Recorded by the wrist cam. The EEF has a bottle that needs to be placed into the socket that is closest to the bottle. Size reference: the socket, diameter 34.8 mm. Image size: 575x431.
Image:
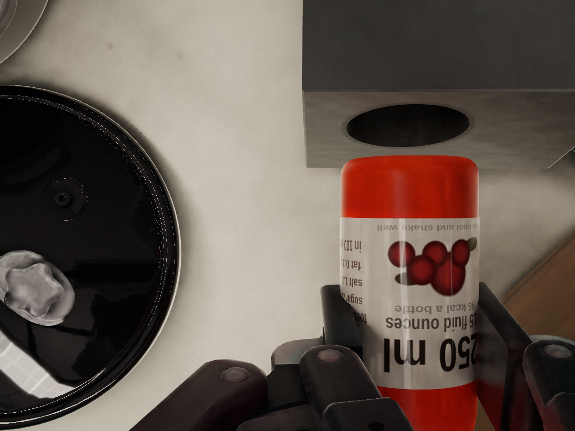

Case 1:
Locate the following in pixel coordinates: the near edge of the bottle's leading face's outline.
[408, 153]

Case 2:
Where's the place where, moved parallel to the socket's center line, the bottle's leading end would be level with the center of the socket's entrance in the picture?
[407, 97]

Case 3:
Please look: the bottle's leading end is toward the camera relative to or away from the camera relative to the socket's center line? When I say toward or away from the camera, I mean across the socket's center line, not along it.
toward

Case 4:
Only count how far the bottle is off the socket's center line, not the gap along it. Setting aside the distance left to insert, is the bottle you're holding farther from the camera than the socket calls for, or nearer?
Nearer

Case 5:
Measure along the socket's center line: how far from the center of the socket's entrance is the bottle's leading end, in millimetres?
16 mm

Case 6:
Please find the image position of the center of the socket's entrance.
[407, 127]

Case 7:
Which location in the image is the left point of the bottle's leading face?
[344, 159]

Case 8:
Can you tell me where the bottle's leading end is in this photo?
[408, 158]

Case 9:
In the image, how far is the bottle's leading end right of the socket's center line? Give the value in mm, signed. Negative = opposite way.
0

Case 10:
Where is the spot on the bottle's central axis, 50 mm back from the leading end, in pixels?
[407, 358]

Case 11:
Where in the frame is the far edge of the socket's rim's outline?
[407, 147]

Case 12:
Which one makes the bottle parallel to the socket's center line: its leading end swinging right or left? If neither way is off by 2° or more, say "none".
none

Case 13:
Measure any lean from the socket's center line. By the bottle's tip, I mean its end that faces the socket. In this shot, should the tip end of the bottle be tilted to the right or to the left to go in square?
It should be tilted to the left.

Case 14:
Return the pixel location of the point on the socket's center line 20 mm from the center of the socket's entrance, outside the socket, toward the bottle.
[408, 195]

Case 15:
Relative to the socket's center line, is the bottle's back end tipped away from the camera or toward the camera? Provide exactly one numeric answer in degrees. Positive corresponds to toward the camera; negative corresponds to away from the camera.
-13

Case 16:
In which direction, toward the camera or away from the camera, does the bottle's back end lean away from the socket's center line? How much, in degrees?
away, 13°
